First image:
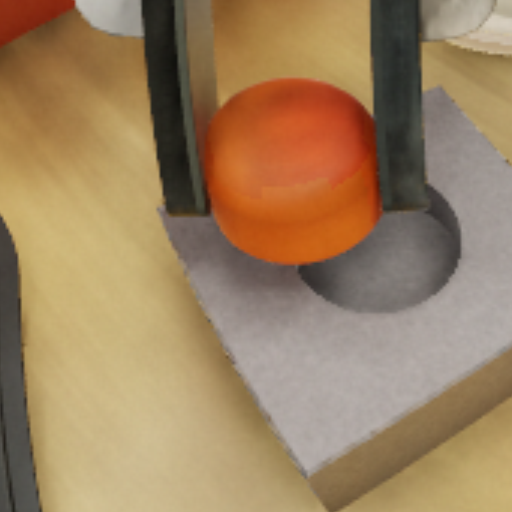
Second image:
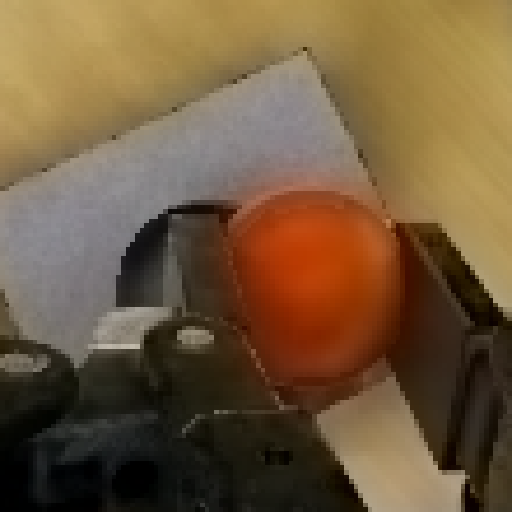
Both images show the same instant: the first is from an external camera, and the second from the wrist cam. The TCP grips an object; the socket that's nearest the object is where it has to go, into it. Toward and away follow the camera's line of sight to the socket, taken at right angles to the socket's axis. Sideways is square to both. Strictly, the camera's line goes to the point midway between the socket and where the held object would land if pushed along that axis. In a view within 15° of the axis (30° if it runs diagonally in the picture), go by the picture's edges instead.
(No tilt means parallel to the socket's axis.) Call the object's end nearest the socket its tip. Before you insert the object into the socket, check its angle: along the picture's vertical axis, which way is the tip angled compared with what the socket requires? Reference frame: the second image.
Up
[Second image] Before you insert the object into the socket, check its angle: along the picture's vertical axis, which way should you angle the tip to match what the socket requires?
Down
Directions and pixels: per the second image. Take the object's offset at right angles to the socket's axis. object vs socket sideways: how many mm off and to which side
12 mm, right
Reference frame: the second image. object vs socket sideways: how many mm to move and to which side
12 mm, left
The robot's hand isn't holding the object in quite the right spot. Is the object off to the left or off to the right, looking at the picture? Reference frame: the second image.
It's off to the right.
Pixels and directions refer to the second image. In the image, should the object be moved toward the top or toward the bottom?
Bottom
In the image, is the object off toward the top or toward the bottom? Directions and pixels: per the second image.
Top
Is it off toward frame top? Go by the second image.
Yes
